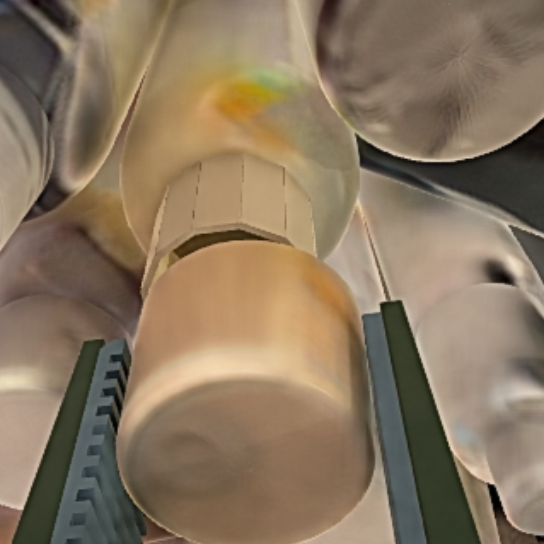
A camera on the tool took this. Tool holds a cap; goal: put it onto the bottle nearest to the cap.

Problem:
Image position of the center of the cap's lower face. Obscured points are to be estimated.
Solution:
[250, 332]
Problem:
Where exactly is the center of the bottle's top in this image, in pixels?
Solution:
[231, 300]
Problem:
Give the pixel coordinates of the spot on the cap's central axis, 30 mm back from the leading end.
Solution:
[248, 457]
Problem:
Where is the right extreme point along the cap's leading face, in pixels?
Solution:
[362, 337]
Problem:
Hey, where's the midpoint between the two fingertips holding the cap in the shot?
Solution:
[251, 381]
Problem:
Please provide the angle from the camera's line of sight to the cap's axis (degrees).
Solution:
38°
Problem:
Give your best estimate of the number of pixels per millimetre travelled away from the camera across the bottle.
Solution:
4.4
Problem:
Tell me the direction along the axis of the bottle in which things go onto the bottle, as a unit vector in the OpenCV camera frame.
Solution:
[0.04, -0.52, 0.85]
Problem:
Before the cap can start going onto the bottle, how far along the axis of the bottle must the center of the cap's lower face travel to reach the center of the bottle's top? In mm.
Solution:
9 mm
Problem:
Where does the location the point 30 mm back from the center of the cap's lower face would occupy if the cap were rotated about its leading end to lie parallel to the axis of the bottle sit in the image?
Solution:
[247, 456]
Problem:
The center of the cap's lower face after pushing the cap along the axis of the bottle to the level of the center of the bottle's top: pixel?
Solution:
[251, 302]
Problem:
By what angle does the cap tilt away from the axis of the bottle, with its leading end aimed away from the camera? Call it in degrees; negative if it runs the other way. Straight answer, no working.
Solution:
0
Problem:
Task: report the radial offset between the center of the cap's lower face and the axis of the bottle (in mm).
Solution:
4 mm
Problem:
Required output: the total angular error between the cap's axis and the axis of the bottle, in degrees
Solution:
0°
